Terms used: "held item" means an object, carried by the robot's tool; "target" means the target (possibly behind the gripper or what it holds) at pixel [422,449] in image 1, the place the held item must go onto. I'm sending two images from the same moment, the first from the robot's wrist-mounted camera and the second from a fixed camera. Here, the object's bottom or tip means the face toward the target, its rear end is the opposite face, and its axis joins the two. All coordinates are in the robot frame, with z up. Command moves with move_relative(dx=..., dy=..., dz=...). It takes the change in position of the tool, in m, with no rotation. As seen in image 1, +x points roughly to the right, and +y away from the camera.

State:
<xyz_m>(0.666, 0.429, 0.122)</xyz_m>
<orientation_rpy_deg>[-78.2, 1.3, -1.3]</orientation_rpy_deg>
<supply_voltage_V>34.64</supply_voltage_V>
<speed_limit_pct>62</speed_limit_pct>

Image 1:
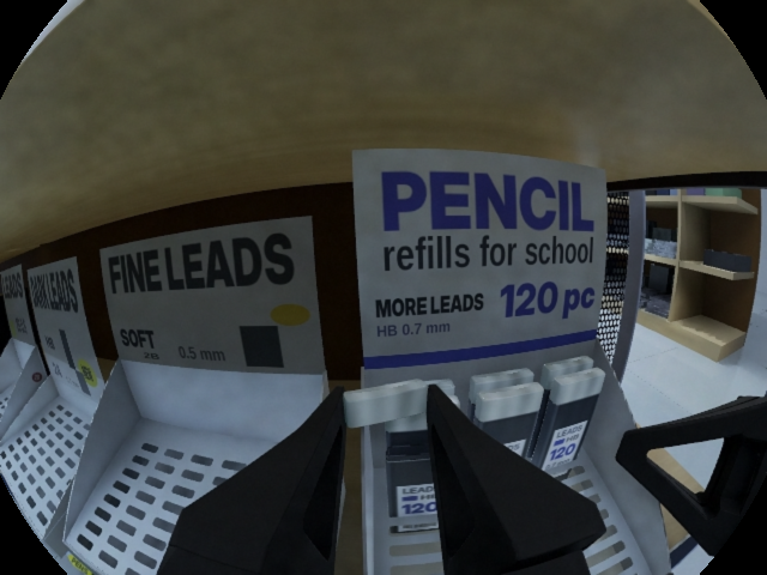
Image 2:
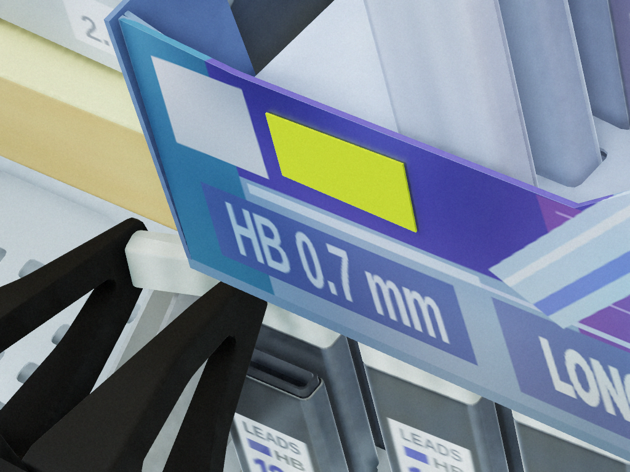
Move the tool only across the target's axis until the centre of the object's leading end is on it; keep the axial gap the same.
move_relative(dx=0.015, dy=0.000, dz=0.000)
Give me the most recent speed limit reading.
62%
